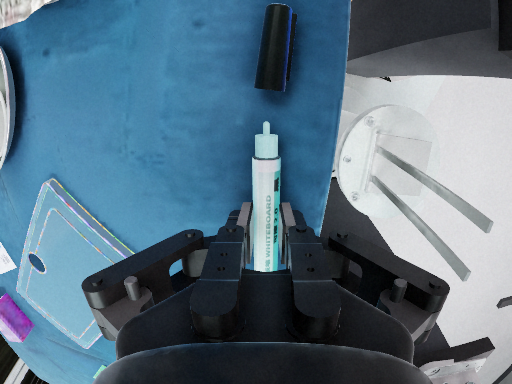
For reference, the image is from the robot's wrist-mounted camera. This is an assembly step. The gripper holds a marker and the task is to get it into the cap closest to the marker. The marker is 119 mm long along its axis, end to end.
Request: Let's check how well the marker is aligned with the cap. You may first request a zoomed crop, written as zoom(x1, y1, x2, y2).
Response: zoom(200, 60, 350, 210)
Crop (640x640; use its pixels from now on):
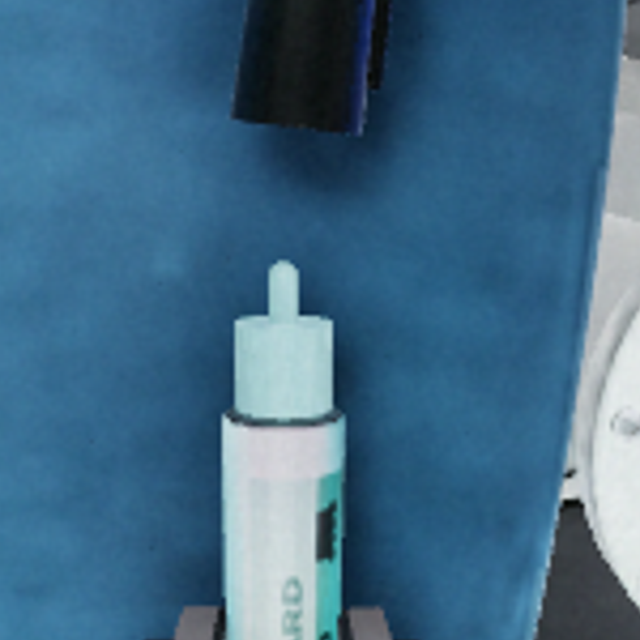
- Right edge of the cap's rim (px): (352, 134)
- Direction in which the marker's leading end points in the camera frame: [-0.01, -0.93, -0.36]
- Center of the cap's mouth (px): (295, 127)
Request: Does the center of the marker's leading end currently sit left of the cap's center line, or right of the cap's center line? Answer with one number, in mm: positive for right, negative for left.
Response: 0.5
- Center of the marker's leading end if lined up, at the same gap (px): (279, 263)
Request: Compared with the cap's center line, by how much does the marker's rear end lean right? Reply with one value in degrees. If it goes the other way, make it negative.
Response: 7
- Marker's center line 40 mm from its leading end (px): (283, 556)
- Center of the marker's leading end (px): (283, 261)
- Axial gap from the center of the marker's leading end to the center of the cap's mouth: 17.2 mm
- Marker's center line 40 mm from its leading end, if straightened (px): (248, 552)
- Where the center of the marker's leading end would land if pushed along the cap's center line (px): (299, 128)
